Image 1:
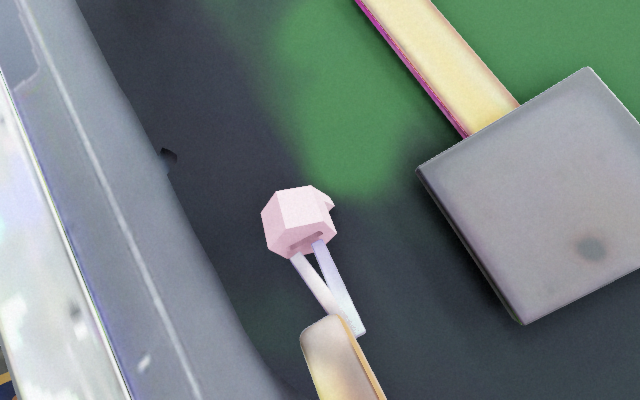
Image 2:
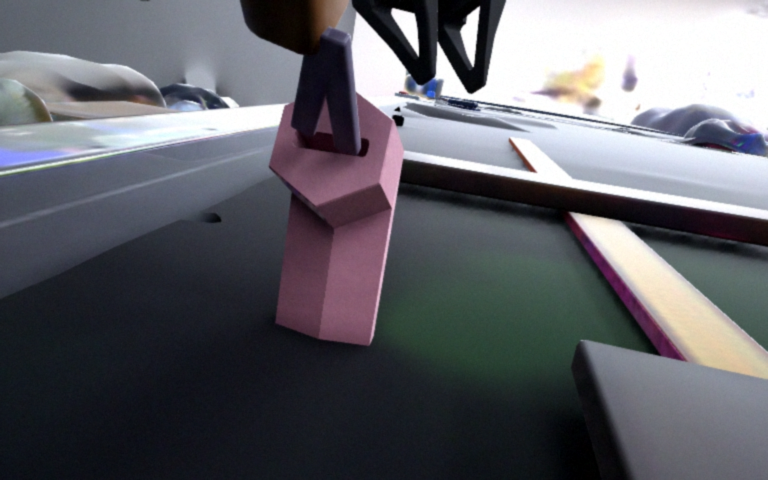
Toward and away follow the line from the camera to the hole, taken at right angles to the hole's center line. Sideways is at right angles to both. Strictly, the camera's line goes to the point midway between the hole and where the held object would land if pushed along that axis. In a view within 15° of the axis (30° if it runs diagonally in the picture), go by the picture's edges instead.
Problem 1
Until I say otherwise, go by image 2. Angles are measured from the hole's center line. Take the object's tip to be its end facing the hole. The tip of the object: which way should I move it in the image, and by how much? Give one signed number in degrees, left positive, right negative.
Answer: -12°

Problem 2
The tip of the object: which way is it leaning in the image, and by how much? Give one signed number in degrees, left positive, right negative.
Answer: 12°

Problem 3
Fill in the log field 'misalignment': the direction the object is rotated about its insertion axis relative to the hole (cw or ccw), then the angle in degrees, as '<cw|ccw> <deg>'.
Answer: cw 11
